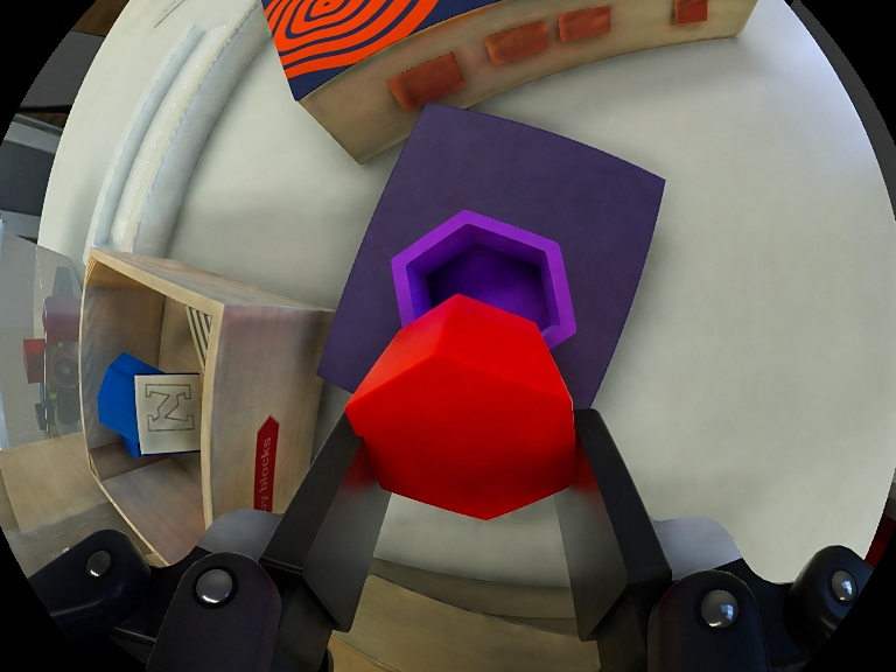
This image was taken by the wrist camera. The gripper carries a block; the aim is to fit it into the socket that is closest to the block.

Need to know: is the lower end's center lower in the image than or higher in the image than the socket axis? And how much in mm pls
lower, 17.5 mm

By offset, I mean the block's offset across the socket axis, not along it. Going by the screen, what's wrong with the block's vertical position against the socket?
It's low

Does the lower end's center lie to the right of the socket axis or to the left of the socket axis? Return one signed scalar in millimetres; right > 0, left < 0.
-1.4

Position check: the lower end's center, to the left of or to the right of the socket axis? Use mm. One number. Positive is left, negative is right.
1.4

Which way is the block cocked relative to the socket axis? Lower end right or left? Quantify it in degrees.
left, 5°

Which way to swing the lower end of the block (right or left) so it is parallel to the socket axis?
right

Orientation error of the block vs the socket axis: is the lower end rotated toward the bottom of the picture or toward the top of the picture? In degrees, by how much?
up, 18°

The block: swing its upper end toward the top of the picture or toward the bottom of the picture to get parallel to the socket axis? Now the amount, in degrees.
up, 18°

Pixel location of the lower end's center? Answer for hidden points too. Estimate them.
(473, 357)

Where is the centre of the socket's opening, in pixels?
(481, 293)

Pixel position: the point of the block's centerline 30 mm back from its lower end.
(469, 421)

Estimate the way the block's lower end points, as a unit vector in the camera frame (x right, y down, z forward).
[0.10, -0.33, 0.94]

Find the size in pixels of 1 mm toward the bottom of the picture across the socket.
3.5

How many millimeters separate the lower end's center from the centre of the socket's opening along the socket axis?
Can't tell exactly from nearly end-on: probably 4 to 15 mm. A look from the side would settle it.

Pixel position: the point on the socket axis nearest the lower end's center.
(479, 291)

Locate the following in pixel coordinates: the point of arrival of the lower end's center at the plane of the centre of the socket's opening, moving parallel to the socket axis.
(476, 355)

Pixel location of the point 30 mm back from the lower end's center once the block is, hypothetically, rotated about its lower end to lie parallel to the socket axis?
(454, 373)
